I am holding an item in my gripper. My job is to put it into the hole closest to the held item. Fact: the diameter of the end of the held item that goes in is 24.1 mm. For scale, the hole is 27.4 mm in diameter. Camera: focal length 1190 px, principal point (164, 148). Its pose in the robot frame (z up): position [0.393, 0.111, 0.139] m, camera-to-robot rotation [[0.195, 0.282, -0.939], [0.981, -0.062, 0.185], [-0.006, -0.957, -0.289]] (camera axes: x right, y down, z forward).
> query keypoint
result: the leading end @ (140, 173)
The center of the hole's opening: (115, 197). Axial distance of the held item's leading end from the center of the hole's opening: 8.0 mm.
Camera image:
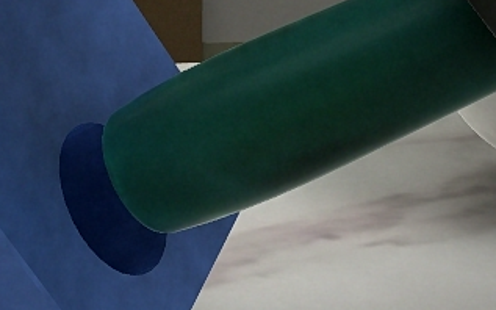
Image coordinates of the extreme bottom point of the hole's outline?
(149, 271)

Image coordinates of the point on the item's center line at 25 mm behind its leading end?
(268, 112)

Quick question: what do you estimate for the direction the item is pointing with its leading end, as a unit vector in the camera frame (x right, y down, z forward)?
[-0.79, 0.39, 0.47]

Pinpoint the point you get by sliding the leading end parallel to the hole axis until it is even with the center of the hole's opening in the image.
(103, 190)

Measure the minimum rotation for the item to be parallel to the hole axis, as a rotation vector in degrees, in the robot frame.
[1, 1, -3]

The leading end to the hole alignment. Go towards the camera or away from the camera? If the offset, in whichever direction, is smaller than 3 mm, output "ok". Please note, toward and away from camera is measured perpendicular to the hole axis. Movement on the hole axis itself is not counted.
ok

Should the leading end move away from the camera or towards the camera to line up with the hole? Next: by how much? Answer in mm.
away, 2.2 mm

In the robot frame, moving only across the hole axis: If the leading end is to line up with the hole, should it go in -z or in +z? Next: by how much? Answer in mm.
-z, 1.7 mm

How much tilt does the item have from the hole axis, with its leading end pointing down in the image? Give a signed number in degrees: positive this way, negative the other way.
+1

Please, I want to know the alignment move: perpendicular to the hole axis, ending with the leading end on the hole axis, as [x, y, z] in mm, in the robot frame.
[-1.0, 2.1, -1.7]

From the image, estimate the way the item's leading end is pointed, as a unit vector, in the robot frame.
[-0.49, -0.72, -0.50]

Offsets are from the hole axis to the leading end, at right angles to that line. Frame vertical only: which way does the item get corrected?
Toward the bottom

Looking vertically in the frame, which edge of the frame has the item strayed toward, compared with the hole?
The top edge
